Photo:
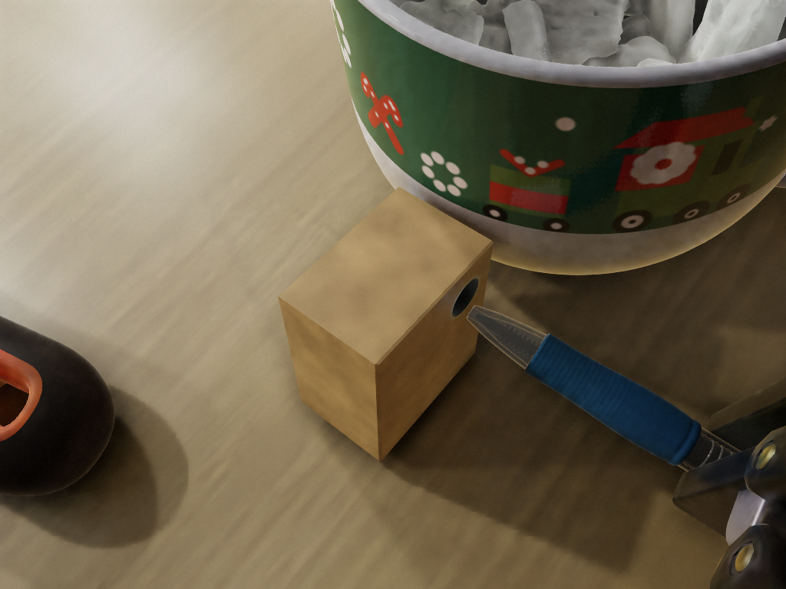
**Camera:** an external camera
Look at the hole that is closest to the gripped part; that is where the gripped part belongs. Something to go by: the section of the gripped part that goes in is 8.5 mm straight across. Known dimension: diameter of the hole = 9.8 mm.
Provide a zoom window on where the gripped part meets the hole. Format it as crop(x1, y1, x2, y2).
crop(380, 230, 580, 430)
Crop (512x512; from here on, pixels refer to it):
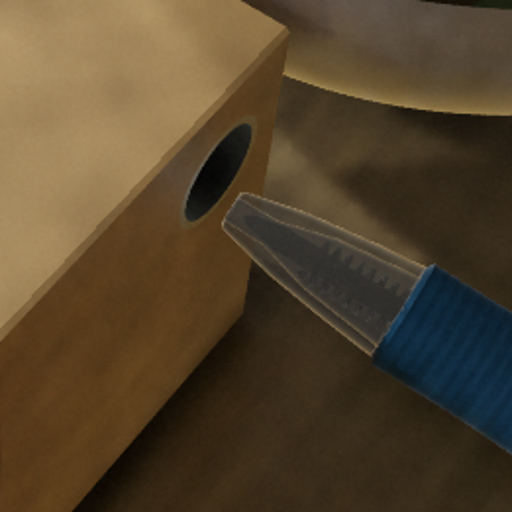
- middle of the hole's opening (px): [218, 172]
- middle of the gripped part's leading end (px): [231, 208]
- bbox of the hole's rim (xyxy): [184, 123, 251, 221]
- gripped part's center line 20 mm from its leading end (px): [429, 332]
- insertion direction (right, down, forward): [-0.78, -0.51, 0.37]
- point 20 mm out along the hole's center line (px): [417, 296]
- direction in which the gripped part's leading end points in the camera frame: [-0.83, -0.53, 0.17]
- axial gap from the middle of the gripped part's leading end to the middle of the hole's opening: 2 mm
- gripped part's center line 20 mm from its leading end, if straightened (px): [427, 332]
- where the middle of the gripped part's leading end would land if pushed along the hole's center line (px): [215, 198]

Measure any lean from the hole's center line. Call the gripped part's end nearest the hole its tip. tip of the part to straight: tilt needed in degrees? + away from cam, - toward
+12°

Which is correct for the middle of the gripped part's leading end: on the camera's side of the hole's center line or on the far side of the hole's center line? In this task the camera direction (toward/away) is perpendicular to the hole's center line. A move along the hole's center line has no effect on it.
far side

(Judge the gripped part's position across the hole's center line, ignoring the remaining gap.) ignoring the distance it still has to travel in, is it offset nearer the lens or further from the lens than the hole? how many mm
further from the lens, 3 mm
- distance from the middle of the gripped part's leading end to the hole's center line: 4 mm
